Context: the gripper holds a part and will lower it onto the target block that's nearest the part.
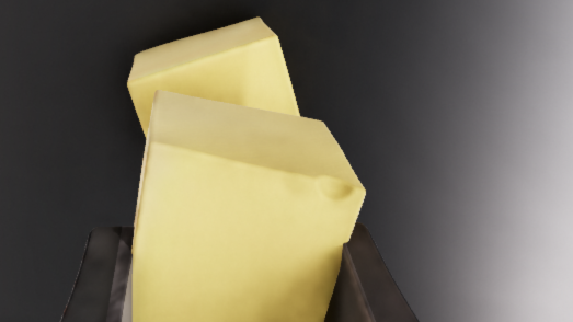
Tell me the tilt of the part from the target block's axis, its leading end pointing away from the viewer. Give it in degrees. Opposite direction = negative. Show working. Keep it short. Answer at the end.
If it were straight, the part would be seen about 19° from end-on
It's seen about 22° from end-on
Its rear end leans 22 - 19 = 3° away from the viewer, so its leading end points toward the viewer
So: -3
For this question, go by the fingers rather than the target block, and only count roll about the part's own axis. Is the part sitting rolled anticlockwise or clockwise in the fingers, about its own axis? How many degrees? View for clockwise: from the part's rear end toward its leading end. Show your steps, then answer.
Across its leading end, its midline runs from (141, 172) to (305, 198)
Square in the fingers, that would run from (141, 185) to (307, 186)
So it's rolled about 10° clockwise
So: Clockwise, 10 degrees
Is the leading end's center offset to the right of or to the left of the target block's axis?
Left
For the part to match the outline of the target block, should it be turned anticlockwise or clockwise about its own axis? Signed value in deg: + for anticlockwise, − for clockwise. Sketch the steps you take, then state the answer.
Across its leading end, its midline runs from (141, 172) to (305, 198)
Matched to the target block, that would run from (145, 208) to (305, 162)
So it's rolled about 27° clockwise
So: 27
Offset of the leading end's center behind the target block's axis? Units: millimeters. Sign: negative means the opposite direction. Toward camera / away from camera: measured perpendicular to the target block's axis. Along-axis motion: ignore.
6.4
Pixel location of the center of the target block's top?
(224, 133)
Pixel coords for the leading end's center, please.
(225, 185)
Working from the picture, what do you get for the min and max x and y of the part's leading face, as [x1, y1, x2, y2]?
[130, 88, 326, 270]
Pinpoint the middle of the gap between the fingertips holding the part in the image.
(224, 261)
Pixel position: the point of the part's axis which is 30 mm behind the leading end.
(235, 254)
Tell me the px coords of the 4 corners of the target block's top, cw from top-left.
(125, 81), (279, 35), (316, 182), (174, 222)
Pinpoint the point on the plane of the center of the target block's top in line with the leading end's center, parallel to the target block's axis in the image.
(222, 161)
